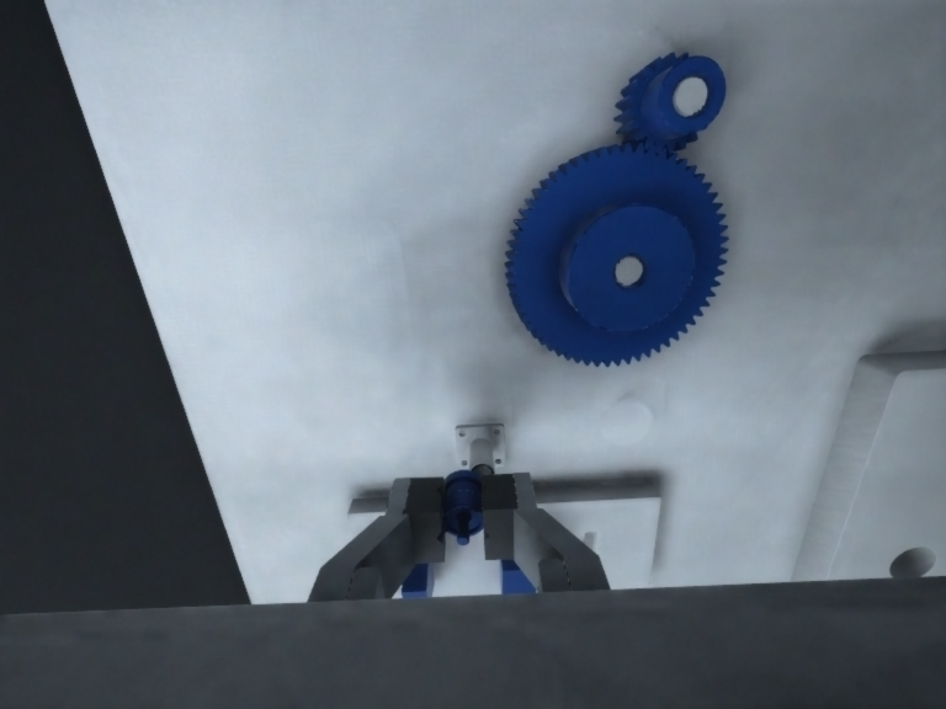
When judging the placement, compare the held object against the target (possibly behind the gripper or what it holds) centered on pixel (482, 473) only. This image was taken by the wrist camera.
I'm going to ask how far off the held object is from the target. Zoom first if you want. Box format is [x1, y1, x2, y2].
[380, 430, 510, 560]
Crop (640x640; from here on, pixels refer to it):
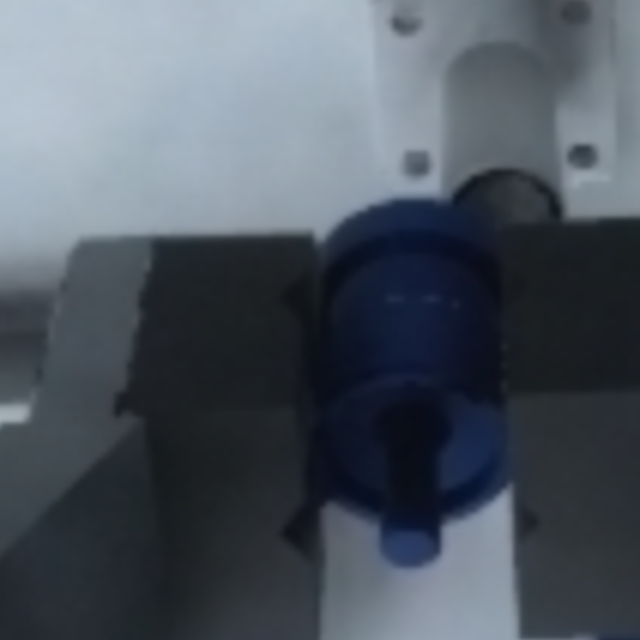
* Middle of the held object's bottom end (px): (415, 279)
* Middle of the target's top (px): (503, 216)
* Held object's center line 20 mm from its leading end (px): (411, 526)
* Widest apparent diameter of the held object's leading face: 212 px
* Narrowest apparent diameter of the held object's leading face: 168 px
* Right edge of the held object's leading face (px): (521, 277)
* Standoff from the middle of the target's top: 4.5 mm
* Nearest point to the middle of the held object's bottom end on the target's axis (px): (506, 260)
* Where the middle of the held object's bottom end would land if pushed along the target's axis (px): (415, 235)

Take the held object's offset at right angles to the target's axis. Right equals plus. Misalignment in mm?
-5.9 mm

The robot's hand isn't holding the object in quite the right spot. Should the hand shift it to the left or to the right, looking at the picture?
It should shift it to the right.

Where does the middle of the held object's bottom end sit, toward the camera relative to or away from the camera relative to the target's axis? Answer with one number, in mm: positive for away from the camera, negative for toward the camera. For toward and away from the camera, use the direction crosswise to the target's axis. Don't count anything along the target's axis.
1.3

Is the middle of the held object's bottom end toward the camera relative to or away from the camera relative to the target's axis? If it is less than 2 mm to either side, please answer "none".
none

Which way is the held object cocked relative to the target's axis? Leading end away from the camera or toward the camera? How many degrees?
Toward, 1.8 deg

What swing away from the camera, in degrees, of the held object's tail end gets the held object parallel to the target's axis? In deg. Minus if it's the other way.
-1.8
